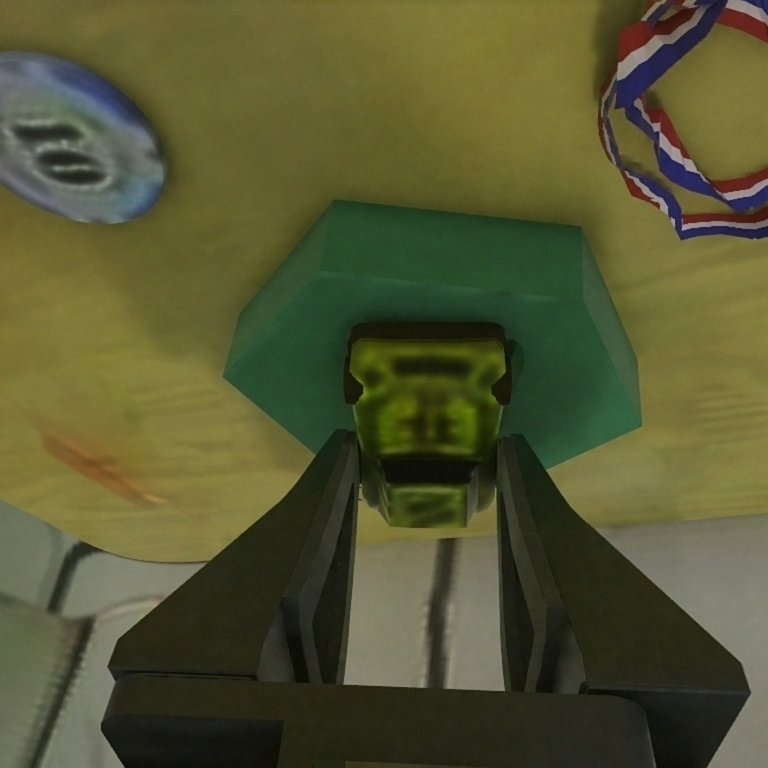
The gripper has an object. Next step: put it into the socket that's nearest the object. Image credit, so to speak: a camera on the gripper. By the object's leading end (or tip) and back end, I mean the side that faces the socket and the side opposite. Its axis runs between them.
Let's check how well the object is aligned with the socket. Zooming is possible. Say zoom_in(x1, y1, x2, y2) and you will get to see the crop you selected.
zoom_in(210, 300, 610, 700)
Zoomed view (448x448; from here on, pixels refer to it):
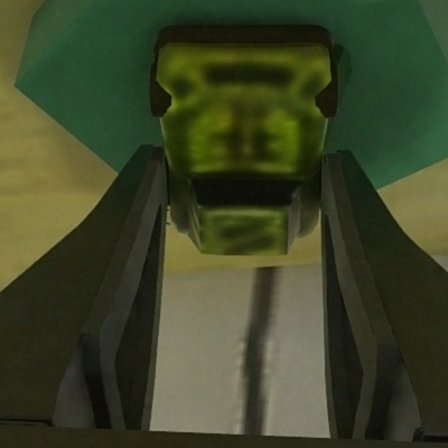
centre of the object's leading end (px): [244, 119]
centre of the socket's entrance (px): [246, 116]
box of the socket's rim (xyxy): [161, 23, 360, 186]
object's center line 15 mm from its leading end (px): [243, 179]
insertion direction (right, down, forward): [0.12, -0.84, 0.52]
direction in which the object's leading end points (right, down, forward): [0.05, -0.77, 0.64]
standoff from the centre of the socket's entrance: 0.4 cm
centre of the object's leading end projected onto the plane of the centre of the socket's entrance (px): [246, 100]
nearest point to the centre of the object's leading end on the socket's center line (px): [244, 134]

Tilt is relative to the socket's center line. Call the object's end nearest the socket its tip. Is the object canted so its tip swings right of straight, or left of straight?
Left

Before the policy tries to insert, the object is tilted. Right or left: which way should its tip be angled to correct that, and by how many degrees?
Right, 3.9 degrees

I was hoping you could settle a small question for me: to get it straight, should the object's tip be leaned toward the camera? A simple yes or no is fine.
Yes

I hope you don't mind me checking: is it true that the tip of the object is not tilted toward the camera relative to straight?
Yes

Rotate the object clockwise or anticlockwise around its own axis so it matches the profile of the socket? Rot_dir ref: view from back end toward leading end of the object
clockwise

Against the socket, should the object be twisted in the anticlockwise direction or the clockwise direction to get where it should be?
clockwise

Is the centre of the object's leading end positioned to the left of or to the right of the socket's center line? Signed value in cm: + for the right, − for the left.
0.0

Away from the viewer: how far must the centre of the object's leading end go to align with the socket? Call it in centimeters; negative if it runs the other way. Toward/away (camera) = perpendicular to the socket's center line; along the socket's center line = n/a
0.6

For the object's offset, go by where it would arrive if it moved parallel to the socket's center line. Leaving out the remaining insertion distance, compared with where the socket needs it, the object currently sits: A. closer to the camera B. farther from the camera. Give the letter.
A
